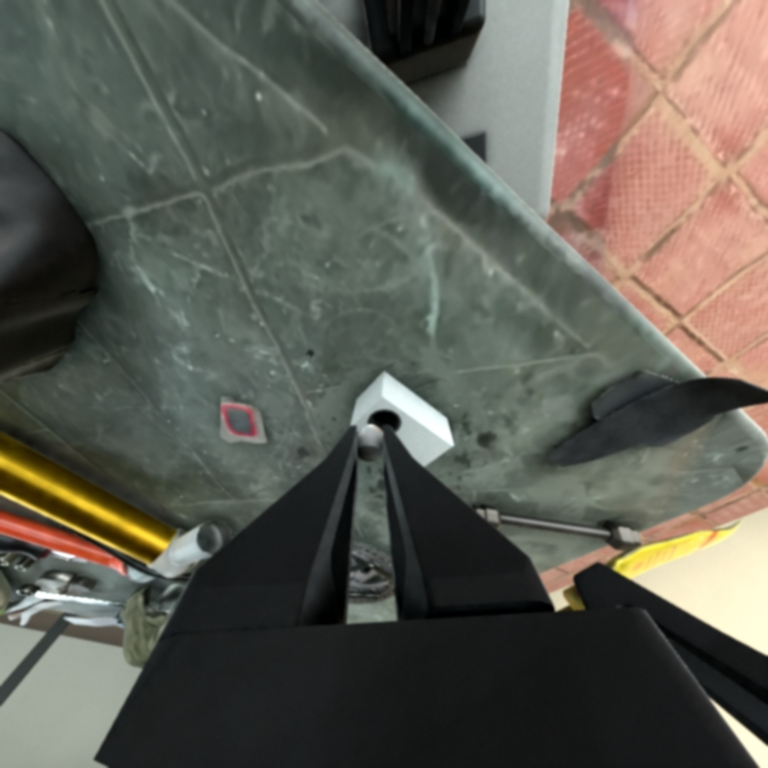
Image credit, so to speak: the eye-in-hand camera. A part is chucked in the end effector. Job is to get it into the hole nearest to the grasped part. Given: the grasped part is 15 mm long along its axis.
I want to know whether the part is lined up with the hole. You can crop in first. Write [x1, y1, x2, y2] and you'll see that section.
[320, 360, 430, 470]
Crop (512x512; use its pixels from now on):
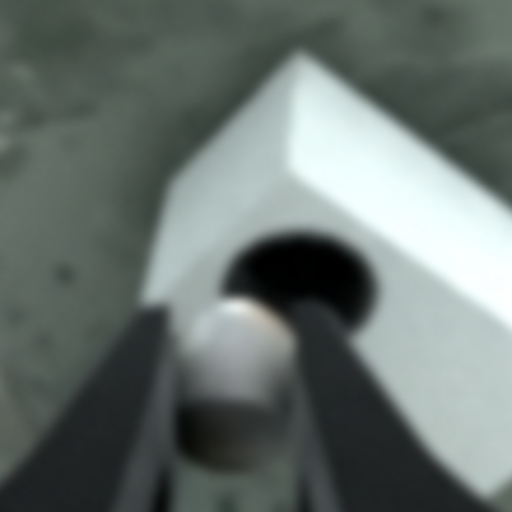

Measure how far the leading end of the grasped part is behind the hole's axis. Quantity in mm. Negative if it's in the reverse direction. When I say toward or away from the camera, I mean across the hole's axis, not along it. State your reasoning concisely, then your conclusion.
Leading end at (237, 327), hole at (299, 293)
Gap along the axis ≈ 16.4 mm
Pushed straight in, it lands at (250, 233)
Its miss has a component of 54.1 px toward the viewer
Scale that way ≈ 6.55 px/mm
Offset = 54.1 / 6.55 = 8.3 mm
Final answer: -8.3

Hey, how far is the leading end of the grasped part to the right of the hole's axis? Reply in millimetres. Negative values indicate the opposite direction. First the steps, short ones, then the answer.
Leading end at (237, 327), hole at (299, 293)
Gap along the axis ≈ 16.4 mm
Pushed straight in, it lands at (250, 233)
Its miss has a component of 54.8 px to the left
Scale that way ≈ 8.36 px/mm
Offset = 54.8 / 8.36 = 6.6 mm
Final answer: -6.6

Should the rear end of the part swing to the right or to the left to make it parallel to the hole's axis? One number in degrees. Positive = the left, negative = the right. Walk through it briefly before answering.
Leading end at (237, 327)
10 mm back along its center line: (229, 398)
If it were straight, that would be at (228, 396)
The difference has a component of 1.0 px to the right
At about 10.14 px/mm, that's 1.0 / 10.14 = 0.1 mm
Its rear end leans asin(0.1 / 10) = 1° that way, so its leading end points to the left
Final answer: +1

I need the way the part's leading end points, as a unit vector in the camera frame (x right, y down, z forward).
[0.04, -0.54, 0.84]

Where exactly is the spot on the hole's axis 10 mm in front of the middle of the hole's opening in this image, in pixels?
(295, 350)

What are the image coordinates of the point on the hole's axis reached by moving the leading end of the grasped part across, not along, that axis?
(292, 390)
